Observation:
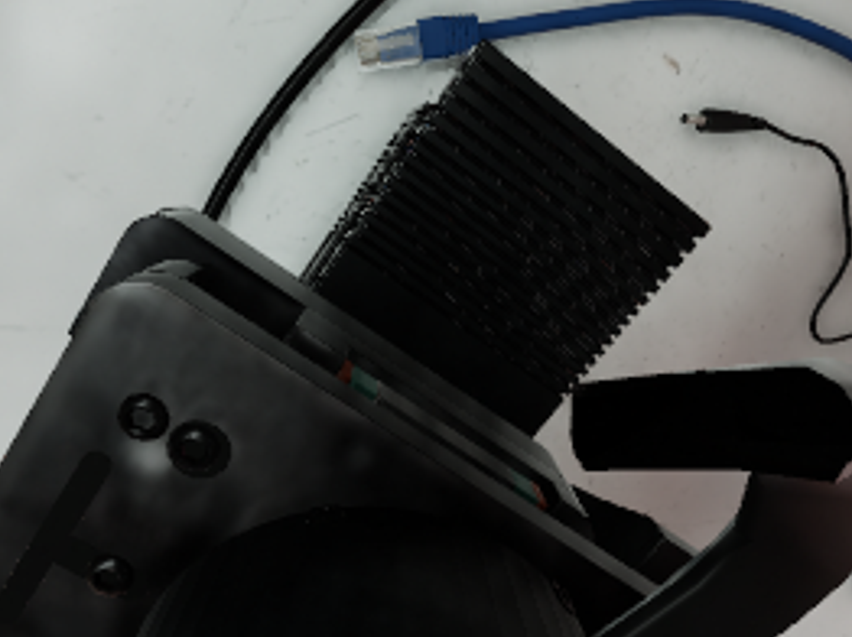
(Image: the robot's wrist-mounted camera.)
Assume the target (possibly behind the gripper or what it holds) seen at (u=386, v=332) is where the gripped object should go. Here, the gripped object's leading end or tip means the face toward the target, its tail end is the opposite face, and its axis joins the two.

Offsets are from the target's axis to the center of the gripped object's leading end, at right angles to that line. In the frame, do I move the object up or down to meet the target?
down

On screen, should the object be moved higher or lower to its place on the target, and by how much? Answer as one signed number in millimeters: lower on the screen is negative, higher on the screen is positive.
-4 mm

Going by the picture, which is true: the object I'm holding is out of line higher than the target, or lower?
higher

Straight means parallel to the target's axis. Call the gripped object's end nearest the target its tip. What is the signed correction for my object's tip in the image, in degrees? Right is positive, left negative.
-10°
